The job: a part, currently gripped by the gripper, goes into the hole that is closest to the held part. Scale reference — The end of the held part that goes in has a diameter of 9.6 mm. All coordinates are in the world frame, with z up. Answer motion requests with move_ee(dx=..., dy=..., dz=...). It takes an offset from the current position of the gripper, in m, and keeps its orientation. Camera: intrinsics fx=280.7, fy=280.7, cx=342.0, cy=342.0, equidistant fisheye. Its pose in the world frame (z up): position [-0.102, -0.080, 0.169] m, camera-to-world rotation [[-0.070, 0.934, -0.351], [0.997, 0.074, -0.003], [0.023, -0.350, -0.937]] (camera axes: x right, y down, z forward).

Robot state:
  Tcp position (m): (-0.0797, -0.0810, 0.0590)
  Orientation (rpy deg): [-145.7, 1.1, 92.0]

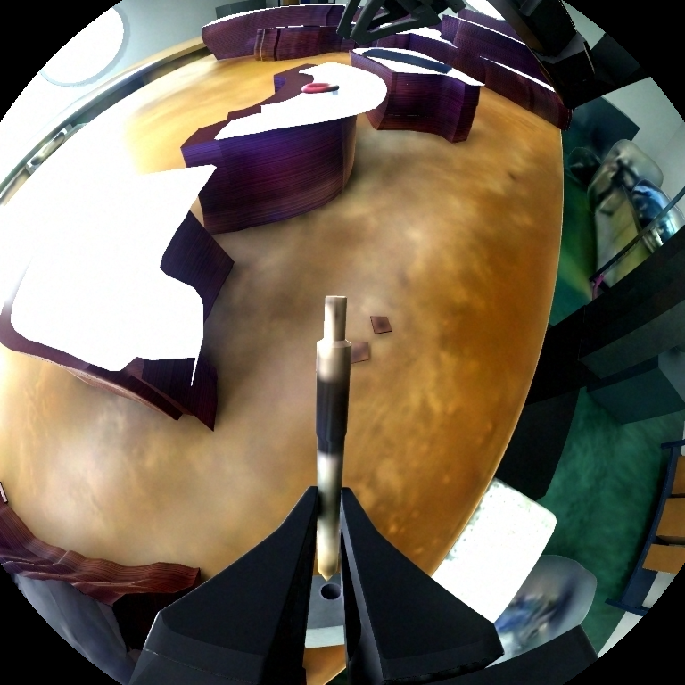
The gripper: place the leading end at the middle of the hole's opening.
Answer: move_ee(dx=0.0054, dy=0.0023, dz=0.0037)
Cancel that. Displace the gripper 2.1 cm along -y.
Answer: move_ee(dx=0.0000, dy=-0.0210, dz=0.0000)
